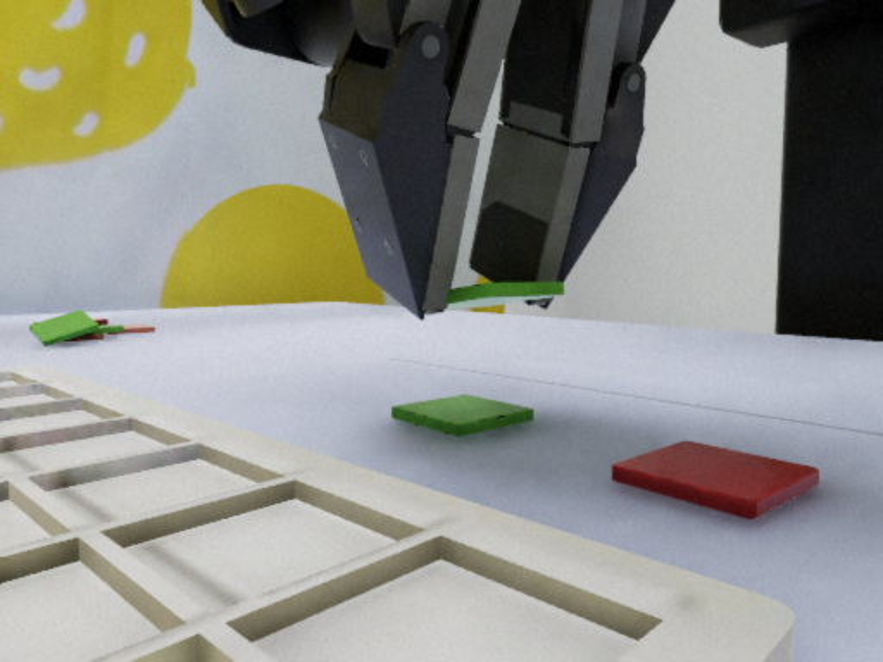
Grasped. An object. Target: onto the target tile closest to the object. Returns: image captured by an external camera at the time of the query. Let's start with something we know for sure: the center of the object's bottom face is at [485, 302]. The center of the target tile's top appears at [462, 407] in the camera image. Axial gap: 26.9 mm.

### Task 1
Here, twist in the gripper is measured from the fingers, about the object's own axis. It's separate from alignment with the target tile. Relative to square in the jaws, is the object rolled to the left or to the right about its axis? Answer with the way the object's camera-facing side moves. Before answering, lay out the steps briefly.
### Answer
Across its leading end, its midline runs from [447, 308] to [529, 296]
Square in the fingers, that would run from [454, 308] to [522, 296]
So it's rolled about 10° to the right
=> right

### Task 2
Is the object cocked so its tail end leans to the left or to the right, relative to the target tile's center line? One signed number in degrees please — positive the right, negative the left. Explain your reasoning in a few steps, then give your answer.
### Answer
Leading end at [485, 302]
10 mm back along its center line: [481, 259]
If it were straight, that would be at [486, 258]
The difference has a component of 4.4 px to the left
At about 4.43 px/mm, that's 4.4 / 4.43 = 1.0 mm
Its tail end leans asin(1.0 / 10) = 6° that way, so its leading end points to the right
=> -6

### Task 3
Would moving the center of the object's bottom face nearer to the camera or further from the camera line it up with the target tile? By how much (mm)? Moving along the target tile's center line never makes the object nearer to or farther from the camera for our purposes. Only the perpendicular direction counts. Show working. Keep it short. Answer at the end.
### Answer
Leading end at [485, 302], target tile at [462, 407]
Gap along the axis ≈ 26.9 mm
Pushed straight on, it lands at [485, 419]
Its miss has a component of 11.6 px nearer to the camera
Scale that way ≈ 0.91 px/mm
Offset = 11.6 / 0.91 = 12.7 mm
=> further, 12.7 mm

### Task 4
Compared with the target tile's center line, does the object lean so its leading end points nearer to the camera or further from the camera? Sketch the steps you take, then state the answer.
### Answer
If it were straight, the object would be seen about 87° from end-on
It's seen about 93° from end-on
Its tail end leans 93 - 87 = 6° further from the camera, so its leading end points nearer to the camera
=> nearer

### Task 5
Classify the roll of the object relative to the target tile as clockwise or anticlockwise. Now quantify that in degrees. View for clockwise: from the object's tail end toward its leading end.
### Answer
anticlockwise, 3°

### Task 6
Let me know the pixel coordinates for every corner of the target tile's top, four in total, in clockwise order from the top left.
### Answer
[389, 406], [465, 393], [536, 408], [457, 424]
